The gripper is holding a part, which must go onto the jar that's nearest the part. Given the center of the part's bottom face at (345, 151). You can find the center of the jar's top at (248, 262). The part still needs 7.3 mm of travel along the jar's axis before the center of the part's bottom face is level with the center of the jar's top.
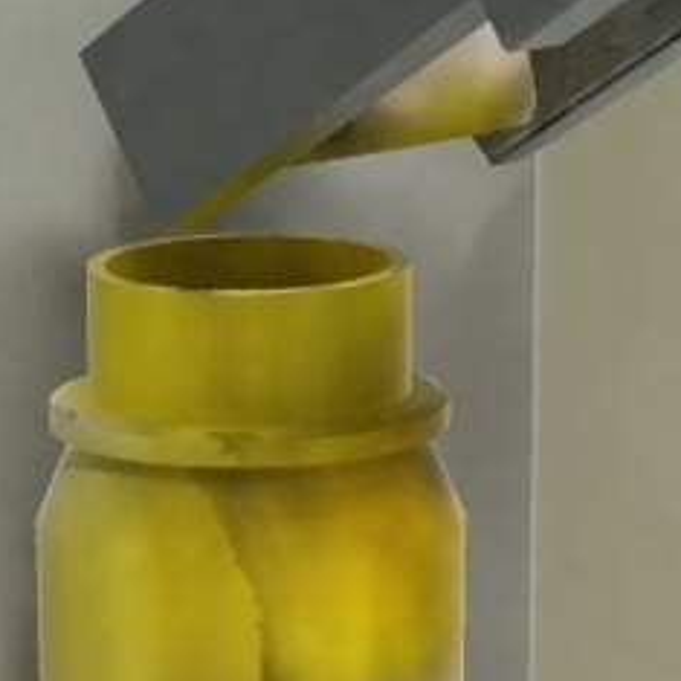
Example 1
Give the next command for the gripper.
Tilt the part's back end 8 deg right and 8 deg towards the camera, pivoting on its lower end. Move the part 7.9 mm left and 8.9 mm towards the camera. Then slide it straight on.

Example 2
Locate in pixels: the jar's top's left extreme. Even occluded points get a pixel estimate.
(85, 264)

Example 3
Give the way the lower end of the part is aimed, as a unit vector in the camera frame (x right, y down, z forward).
[0.16, 0.97, 0.20]

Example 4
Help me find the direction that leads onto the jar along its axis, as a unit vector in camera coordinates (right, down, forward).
[0.03, 0.94, 0.34]

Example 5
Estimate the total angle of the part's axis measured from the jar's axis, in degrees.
11
